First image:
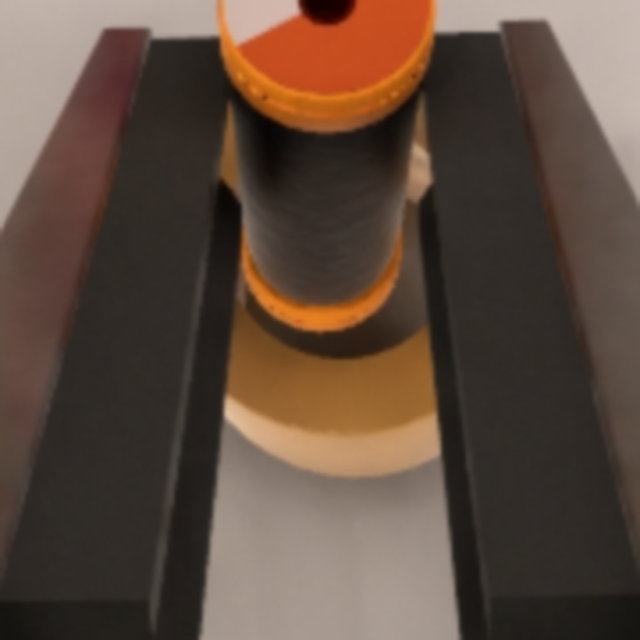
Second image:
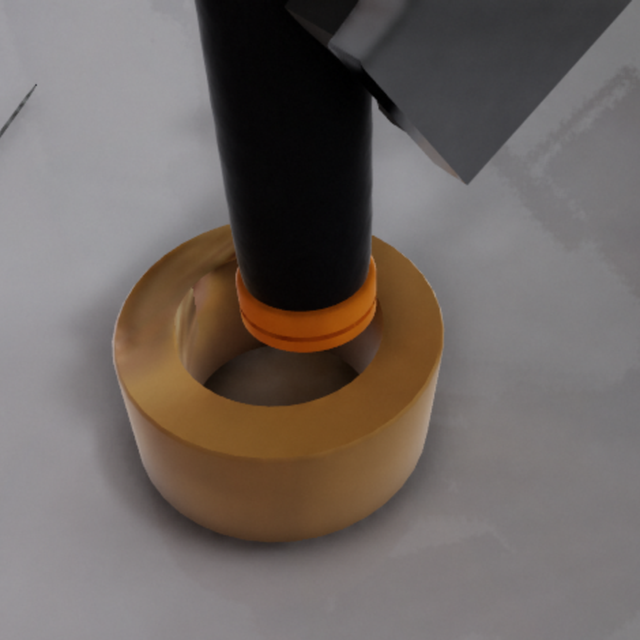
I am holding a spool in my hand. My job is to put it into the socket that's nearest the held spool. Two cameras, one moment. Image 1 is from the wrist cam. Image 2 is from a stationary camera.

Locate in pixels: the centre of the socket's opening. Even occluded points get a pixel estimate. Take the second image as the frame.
(279, 323)
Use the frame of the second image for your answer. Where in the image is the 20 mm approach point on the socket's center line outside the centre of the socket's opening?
(275, 202)
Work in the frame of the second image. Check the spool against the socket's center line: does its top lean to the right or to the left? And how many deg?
4° left
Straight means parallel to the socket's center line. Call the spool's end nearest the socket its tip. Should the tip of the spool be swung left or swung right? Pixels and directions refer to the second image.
It should be swung left.
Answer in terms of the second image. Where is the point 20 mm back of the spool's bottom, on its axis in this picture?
(297, 174)
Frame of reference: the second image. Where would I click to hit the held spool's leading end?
(308, 307)
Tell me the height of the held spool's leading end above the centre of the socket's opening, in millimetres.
2.7
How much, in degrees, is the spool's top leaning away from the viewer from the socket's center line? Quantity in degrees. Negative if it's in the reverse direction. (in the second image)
+4
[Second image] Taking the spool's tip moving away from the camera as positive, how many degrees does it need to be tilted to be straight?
4°
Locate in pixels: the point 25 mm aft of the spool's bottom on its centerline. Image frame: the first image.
(323, 165)
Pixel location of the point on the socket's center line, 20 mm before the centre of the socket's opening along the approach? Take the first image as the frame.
(326, 168)
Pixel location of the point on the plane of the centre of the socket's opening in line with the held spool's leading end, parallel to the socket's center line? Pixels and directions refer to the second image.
(308, 321)
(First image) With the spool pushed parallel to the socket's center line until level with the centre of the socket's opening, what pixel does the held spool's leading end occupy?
(323, 262)
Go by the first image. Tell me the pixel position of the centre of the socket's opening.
(340, 234)
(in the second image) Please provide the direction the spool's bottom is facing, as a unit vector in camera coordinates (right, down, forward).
[0.09, 0.67, 0.73]
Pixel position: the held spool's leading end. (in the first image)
(321, 254)
